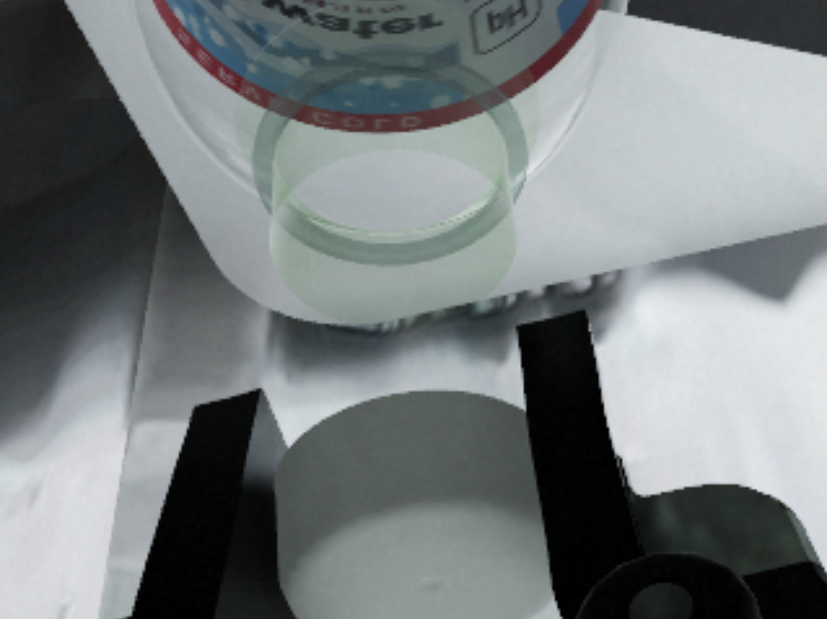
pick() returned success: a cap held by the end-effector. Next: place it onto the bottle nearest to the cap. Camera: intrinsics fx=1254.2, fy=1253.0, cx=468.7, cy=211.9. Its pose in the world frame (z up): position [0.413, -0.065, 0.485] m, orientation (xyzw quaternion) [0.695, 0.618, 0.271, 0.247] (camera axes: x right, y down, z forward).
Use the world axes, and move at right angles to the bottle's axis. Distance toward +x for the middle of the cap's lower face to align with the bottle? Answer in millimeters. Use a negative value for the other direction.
-17

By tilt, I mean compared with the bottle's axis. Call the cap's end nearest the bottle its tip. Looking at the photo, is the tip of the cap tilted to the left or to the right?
To the left.

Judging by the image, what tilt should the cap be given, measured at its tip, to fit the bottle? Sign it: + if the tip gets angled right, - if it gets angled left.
3°

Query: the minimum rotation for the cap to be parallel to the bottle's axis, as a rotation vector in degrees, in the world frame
[3, 0, 0]

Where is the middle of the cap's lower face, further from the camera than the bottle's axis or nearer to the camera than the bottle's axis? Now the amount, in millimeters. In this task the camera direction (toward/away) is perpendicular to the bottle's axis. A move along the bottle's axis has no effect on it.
Further, 17 mm

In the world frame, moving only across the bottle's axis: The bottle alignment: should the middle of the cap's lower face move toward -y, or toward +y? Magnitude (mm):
0 mm

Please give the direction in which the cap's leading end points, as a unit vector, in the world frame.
[0.00, -0.05, -1.00]

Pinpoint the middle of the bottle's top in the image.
[391, 170]

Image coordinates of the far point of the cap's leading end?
[421, 559]

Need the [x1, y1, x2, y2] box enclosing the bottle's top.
[251, 58, 527, 267]

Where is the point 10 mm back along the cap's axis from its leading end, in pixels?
[428, 573]

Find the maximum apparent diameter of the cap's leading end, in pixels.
288 px

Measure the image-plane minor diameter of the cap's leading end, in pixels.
168 px

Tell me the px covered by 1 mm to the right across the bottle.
9.8

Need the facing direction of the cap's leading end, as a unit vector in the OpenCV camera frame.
[-0.13, -0.68, 0.73]

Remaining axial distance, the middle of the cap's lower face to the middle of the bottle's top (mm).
27 mm

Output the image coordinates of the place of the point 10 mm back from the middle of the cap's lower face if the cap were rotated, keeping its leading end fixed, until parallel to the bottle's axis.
[422, 574]

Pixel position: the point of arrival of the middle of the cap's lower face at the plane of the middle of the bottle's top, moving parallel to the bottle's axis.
[408, 281]
